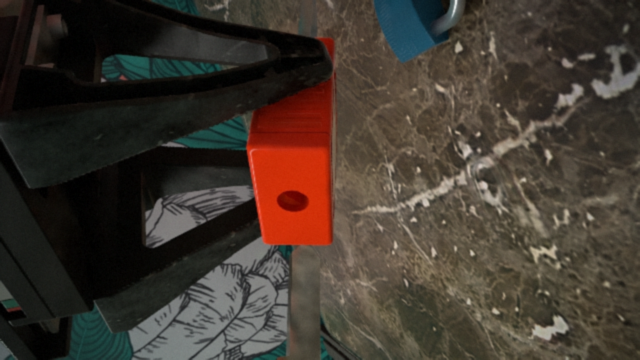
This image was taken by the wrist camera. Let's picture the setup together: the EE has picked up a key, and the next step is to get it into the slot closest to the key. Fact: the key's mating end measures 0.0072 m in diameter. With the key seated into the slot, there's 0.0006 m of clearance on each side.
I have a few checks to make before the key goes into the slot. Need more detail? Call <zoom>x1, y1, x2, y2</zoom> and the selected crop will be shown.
<zoom>210, 100, 470, 360</zoom>
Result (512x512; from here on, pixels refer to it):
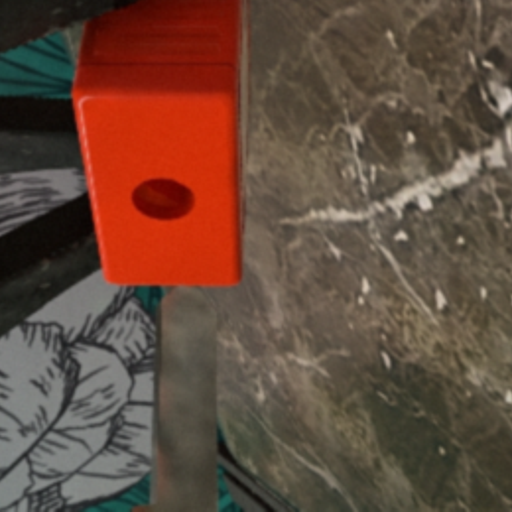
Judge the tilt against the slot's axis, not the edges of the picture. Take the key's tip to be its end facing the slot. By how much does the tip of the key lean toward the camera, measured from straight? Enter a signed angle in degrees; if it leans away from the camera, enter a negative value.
2°
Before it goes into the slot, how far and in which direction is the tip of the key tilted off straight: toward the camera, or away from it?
2° toward the camera
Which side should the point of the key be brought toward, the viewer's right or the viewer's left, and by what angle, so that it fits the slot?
The viewer's right, 3°
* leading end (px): x=186, y=290
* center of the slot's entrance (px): x=163, y=199
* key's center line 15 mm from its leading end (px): x=184, y=398
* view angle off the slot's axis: 49°
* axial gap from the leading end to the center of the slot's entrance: 14.5 mm
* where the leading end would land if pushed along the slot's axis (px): x=193, y=201
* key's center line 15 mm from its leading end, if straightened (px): x=178, y=396
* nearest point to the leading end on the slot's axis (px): x=154, y=288
